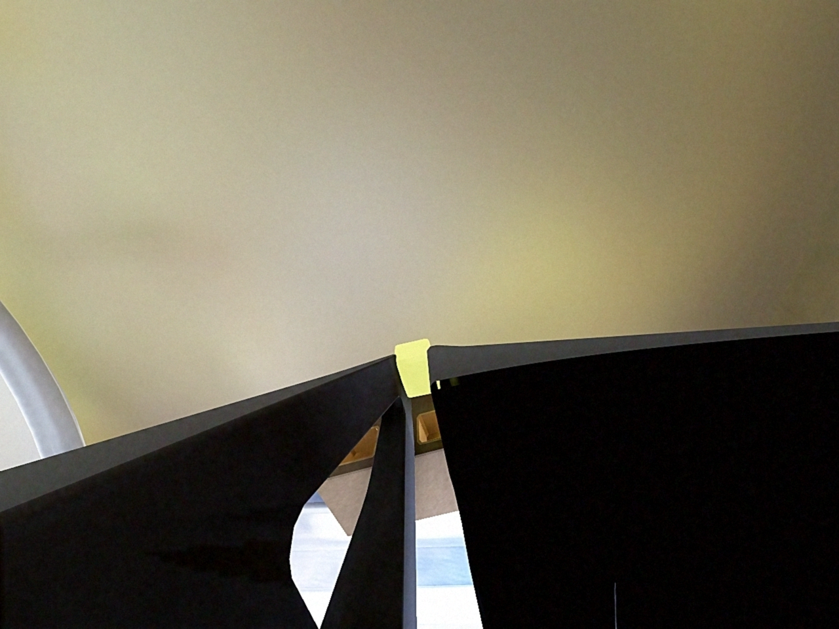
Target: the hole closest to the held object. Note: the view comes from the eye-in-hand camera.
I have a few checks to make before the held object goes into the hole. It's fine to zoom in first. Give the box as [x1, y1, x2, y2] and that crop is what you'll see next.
[350, 320, 530, 500]
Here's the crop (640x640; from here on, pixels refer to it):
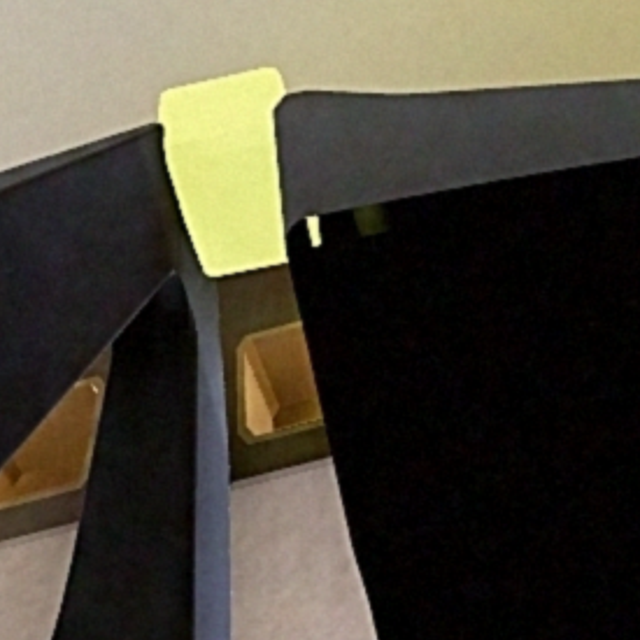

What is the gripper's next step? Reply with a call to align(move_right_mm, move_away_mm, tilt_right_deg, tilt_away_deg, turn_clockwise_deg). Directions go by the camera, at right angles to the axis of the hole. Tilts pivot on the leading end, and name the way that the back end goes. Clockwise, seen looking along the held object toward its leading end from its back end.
align(-0.1, -4.3, -1, 9, -3)

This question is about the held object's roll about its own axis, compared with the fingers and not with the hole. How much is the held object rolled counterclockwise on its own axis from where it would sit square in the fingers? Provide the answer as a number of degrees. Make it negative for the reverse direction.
-2.4

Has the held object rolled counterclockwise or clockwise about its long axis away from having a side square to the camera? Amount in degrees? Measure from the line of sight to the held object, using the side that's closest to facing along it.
Clockwise, 12.7 degrees

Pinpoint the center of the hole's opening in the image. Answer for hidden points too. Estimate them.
(311, 369)

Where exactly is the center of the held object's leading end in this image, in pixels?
(261, 233)

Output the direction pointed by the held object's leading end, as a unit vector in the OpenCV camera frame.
[0.26, 0.83, 0.50]

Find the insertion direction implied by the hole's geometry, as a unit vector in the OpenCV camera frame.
[0.31, 0.88, 0.36]

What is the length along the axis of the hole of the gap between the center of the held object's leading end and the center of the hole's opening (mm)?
11.4 mm

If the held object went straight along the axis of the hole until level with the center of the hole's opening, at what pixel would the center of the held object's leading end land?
(300, 335)

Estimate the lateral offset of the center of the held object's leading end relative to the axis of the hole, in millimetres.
4.3 mm
